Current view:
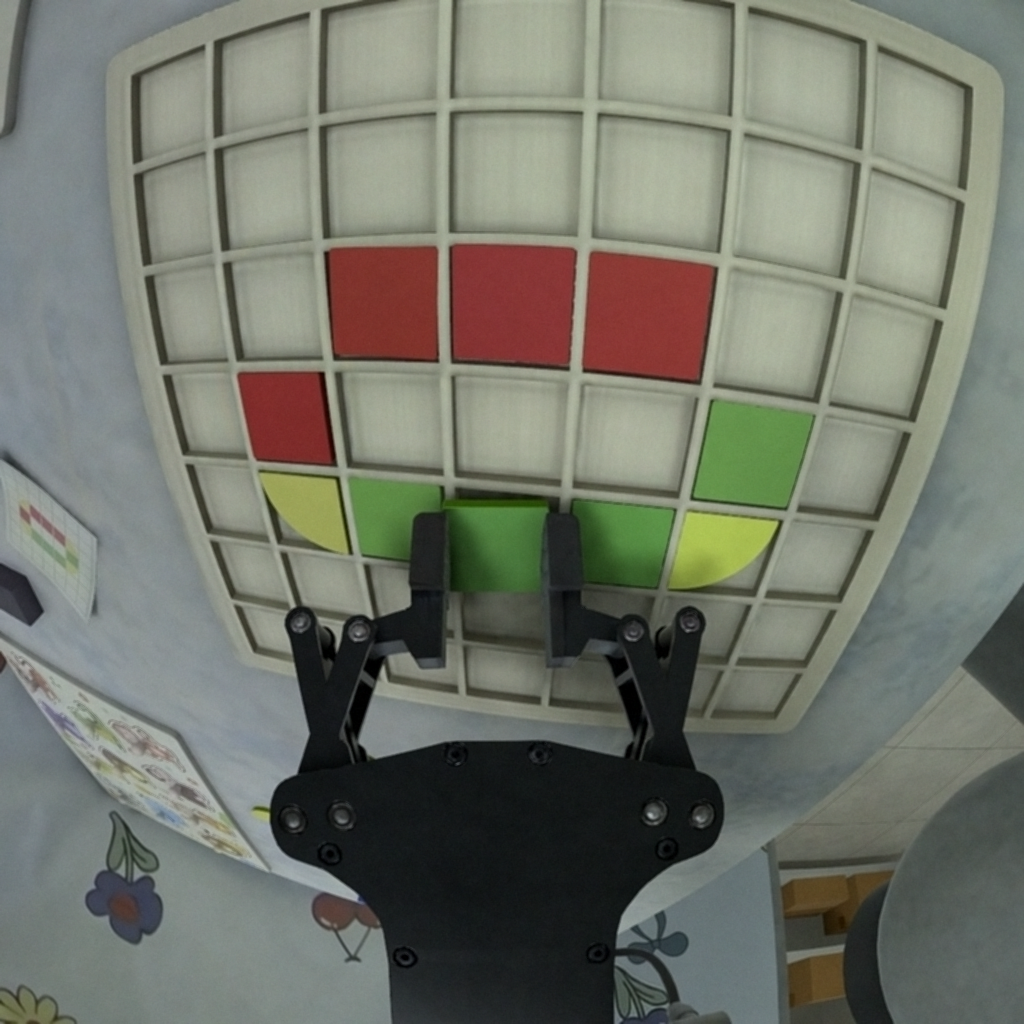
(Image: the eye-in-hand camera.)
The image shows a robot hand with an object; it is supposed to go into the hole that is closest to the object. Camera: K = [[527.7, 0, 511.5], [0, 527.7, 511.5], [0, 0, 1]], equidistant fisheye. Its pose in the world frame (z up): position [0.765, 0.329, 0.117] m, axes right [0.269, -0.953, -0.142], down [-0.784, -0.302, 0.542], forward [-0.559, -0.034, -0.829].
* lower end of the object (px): [495, 543]
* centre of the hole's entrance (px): [506, 535]
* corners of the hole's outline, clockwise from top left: [454, 486], [560, 496], [553, 579], [458, 569]
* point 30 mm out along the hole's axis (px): [485, 614]
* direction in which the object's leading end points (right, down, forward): [-0.04, -0.51, 0.86]
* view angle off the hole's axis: 37 degrees
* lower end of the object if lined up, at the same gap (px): [503, 545]
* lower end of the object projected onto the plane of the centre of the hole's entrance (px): [497, 534]
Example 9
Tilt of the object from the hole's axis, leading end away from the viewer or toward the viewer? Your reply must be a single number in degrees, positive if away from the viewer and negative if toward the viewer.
5
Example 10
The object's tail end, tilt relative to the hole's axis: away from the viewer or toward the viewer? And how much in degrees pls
5 degrees toward
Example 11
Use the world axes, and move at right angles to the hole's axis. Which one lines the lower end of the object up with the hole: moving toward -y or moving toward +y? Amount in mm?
2.2 mm -y
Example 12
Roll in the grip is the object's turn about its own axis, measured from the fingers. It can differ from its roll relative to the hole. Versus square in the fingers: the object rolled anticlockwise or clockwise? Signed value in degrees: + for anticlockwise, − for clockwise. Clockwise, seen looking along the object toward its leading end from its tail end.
0
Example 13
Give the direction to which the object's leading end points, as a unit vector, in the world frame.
[-0.09, 0.16, -0.98]
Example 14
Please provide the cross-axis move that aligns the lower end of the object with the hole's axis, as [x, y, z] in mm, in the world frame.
[0.4, -2.2, 0.0]
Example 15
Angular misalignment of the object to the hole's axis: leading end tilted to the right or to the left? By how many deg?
9 degrees left
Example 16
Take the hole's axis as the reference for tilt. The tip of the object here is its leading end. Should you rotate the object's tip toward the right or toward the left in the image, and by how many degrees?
Toward the right, 9°
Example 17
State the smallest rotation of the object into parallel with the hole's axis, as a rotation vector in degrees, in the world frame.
[-9, -5, 0]
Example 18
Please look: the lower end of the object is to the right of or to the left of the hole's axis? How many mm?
2.2 mm left
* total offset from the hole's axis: 2.2 mm
